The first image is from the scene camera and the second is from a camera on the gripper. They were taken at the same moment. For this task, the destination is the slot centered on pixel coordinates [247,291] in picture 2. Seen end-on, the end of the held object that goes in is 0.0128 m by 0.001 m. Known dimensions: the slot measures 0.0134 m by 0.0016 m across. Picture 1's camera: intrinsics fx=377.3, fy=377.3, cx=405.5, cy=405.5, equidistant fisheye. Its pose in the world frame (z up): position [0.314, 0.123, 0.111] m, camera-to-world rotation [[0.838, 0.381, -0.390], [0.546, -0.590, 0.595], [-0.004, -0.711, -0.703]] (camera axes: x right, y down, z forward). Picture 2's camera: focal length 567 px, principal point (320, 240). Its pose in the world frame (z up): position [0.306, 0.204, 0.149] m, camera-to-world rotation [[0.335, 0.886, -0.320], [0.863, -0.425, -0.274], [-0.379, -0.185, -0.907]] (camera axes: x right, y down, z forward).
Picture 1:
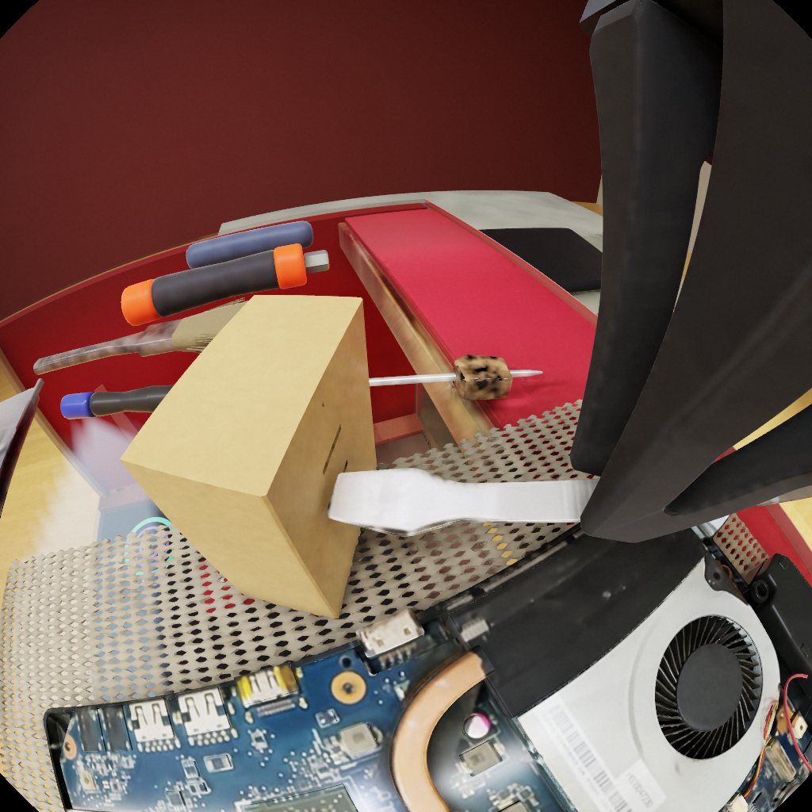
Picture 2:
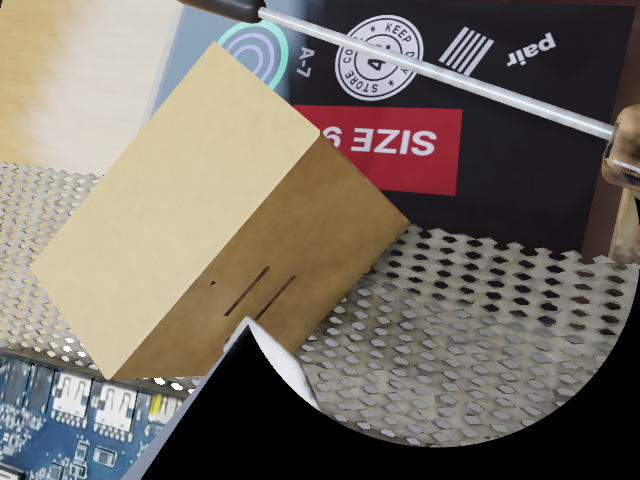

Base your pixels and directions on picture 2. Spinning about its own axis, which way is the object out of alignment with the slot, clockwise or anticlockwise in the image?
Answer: It's out anticlockwise.
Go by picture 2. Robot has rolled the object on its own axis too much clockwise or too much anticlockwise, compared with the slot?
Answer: anticlockwise
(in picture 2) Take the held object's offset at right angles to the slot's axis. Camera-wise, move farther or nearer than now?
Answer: Nearer
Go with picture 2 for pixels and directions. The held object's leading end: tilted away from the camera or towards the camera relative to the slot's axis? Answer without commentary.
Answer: Away
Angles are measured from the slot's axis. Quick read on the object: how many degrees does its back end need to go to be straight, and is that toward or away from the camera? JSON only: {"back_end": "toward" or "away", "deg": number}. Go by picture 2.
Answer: {"back_end": "away", "deg": 8}
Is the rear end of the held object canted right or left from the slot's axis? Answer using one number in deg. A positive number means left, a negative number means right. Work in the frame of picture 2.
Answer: 0
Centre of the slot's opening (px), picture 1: (332, 448)
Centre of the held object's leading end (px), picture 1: (329, 495)
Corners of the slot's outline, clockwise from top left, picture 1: (340, 423), (341, 428), (323, 476), (322, 471)
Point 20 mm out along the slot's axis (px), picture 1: (427, 461)
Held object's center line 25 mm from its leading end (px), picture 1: (453, 501)
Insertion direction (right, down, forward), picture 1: [-0.99, -0.11, 0.11]
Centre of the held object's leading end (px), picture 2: (232, 329)
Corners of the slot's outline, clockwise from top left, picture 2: (267, 265), (270, 267), (227, 316), (223, 315)
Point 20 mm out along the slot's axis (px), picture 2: (312, 364)
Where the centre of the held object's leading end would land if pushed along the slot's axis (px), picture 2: (229, 325)
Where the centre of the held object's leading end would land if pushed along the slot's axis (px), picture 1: (323, 494)
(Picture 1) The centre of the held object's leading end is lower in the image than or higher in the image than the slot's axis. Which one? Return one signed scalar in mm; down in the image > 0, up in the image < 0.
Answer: 9.7
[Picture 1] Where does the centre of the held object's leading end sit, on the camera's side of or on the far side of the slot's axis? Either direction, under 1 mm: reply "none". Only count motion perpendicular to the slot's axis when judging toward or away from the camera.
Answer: Camera's side
